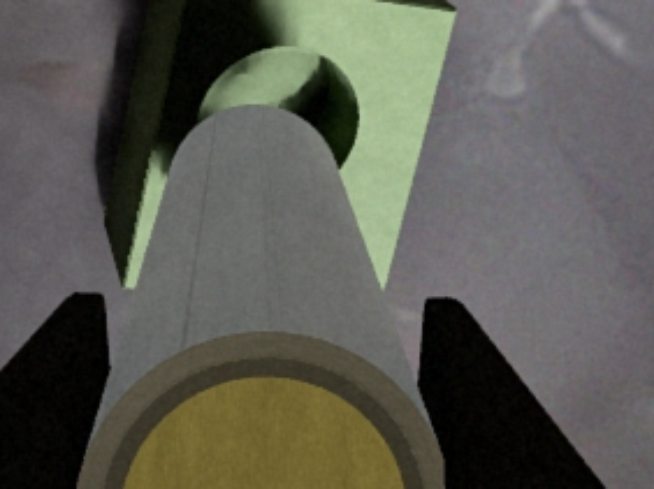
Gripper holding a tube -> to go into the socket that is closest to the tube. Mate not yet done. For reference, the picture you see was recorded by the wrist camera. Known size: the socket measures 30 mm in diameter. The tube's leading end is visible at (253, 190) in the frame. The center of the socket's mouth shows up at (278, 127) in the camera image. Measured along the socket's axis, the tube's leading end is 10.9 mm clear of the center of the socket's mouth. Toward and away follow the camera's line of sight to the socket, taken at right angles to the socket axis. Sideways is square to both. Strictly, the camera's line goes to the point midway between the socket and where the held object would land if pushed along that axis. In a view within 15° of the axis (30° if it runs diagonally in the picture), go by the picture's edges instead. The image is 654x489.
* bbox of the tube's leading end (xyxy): [167, 104, 339, 276]
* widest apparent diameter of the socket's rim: 171 px
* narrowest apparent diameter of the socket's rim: 150 px
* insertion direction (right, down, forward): [-0.28, -0.25, 0.93]
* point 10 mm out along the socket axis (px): (294, 151)
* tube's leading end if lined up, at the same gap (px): (296, 153)
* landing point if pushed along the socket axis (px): (238, 162)

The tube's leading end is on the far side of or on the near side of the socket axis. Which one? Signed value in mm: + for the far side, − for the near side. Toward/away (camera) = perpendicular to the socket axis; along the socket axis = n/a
+1.7

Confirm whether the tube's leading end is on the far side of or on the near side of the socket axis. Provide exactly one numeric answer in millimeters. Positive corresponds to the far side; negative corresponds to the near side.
+1.7

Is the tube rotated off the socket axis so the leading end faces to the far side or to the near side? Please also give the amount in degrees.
far side, 19°

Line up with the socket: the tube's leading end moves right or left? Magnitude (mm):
right, 9.2 mm
